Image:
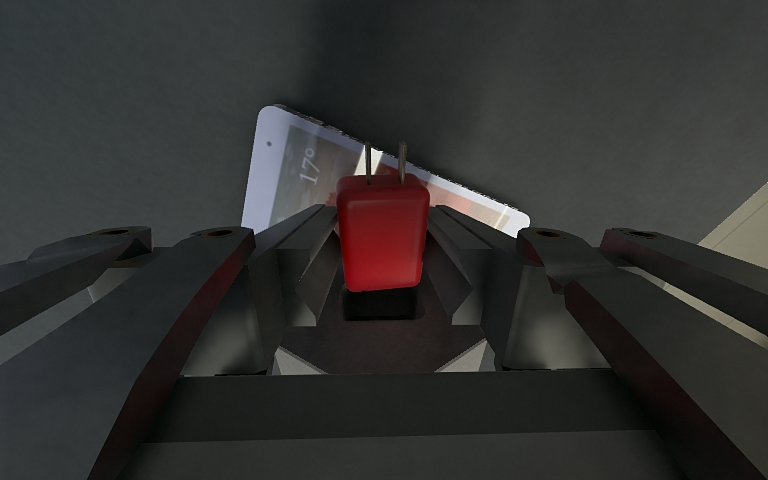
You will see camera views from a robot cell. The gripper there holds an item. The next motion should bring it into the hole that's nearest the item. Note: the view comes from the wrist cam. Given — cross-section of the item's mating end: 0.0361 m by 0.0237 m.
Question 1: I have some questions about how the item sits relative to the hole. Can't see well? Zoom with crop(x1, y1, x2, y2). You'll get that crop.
crop(220, 120, 500, 400)
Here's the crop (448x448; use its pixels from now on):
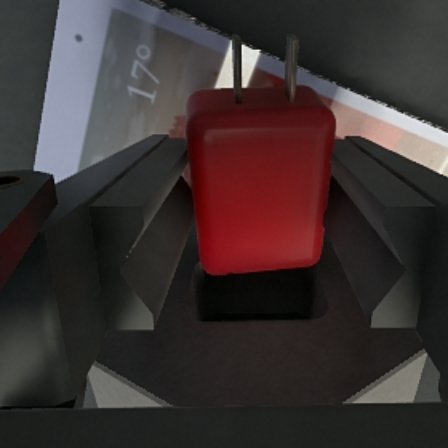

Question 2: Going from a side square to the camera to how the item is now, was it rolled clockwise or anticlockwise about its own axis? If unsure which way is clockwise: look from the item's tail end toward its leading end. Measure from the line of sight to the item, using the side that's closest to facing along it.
Anticlockwise

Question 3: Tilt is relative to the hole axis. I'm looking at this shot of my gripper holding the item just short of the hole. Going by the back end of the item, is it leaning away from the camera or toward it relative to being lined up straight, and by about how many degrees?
Toward the camera, 6.6°

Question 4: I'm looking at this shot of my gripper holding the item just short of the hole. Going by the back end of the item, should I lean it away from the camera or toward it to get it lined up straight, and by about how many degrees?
Away from the camera, 6.6°

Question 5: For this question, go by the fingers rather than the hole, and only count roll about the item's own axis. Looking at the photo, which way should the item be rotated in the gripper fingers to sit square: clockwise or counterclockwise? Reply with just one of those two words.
clockwise

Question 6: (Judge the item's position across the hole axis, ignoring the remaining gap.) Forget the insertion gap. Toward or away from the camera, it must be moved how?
Toward the camera

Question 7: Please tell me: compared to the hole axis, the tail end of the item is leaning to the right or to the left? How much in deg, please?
Left, 0.2 degrees

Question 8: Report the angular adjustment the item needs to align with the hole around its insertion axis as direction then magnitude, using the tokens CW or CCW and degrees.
CW 5.9

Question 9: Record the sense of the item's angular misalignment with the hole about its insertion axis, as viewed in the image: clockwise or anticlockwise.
anticlockwise

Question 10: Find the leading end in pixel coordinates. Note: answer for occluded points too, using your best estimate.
x=257, y=250

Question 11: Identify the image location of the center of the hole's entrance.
x=256, y=286

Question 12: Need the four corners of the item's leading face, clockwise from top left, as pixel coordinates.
x=203, y=233, x=302, y=225, x=318, y=268, x=204, y=280

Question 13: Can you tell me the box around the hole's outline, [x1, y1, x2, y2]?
[182, 257, 331, 322]

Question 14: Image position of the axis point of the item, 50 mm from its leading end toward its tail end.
x=256, y=95

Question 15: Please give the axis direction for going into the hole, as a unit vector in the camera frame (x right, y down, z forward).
[0.00, 0.89, 0.46]

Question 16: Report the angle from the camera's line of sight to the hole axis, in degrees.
48.9 degrees

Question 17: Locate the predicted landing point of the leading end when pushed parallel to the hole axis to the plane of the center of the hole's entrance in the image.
x=257, y=259

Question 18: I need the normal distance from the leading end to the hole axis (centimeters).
1.23 cm
